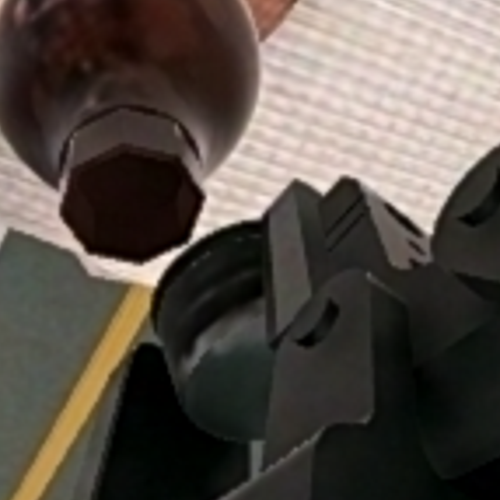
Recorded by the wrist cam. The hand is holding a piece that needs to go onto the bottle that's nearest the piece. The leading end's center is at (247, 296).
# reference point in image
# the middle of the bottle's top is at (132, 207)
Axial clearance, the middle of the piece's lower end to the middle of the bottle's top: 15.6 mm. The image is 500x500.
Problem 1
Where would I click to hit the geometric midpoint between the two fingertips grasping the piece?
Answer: (256, 337)
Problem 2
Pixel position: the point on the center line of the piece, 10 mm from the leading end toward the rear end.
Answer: (267, 341)
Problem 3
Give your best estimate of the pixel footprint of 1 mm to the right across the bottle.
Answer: 6.2
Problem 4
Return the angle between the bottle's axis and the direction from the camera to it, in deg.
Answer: 33.5
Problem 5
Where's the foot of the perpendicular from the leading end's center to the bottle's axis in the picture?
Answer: (137, 266)
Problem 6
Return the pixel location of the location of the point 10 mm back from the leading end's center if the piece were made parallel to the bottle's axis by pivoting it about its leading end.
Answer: (258, 340)
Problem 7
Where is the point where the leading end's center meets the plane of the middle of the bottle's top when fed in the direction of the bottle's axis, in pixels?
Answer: (232, 237)
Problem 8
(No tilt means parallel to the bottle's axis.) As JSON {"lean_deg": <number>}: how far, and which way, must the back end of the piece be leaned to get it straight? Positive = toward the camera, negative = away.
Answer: {"lean_deg": 3.8}
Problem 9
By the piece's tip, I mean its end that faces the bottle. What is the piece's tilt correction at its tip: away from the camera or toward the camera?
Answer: The tip needs 3.8° away from the camera.
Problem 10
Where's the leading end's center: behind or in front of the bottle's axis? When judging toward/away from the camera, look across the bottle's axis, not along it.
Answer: Behind
